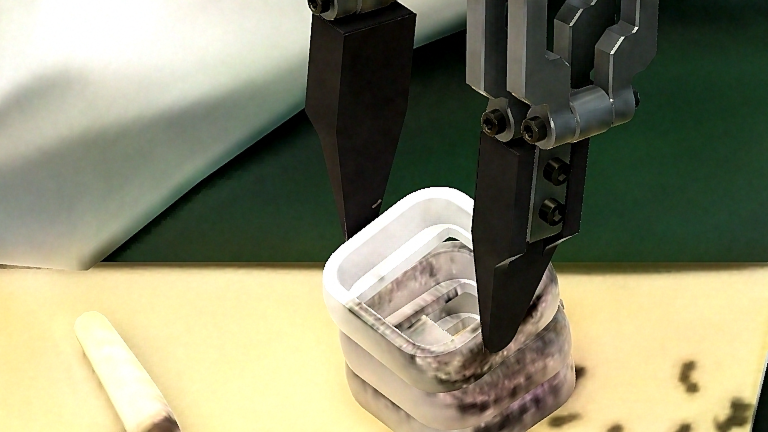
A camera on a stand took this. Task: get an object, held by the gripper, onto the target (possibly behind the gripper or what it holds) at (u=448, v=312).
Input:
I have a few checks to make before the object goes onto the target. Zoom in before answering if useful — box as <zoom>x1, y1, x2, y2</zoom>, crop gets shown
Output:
<zoom>210, 32, 610, 432</zoom>
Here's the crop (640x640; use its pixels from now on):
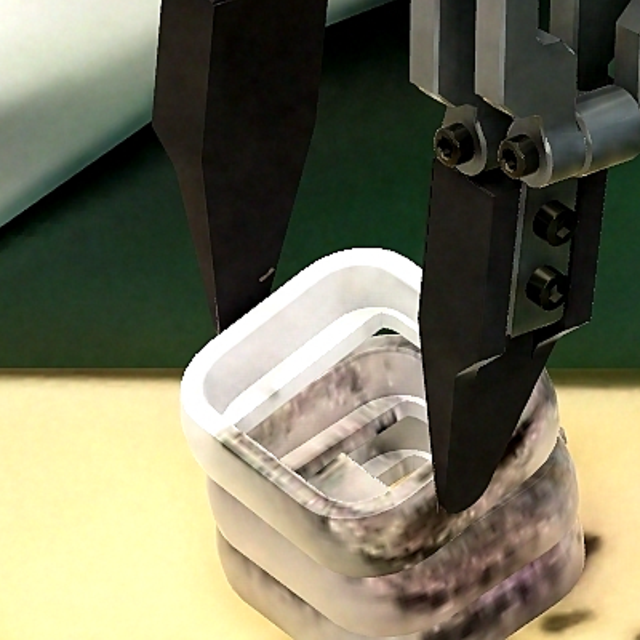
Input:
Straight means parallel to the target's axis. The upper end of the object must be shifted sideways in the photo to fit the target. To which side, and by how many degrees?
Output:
Right, 4°
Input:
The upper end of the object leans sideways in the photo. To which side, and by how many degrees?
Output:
Left, 4°
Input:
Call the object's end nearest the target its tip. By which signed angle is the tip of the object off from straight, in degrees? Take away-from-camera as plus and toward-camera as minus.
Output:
+7°
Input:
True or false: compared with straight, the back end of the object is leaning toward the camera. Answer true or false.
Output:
true
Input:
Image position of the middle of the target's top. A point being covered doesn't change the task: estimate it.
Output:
(381, 449)
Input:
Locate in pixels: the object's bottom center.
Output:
(375, 433)
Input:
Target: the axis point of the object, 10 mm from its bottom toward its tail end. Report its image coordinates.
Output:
(358, 387)
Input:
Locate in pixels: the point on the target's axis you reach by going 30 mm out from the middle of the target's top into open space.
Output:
(341, 289)
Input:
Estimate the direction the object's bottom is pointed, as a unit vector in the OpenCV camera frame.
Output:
[0.25, 0.68, 0.69]
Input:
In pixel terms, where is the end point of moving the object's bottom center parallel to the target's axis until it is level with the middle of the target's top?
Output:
(380, 453)
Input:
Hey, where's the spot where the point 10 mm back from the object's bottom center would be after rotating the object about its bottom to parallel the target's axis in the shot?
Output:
(362, 380)
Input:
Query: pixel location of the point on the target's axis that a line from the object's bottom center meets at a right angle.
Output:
(376, 429)
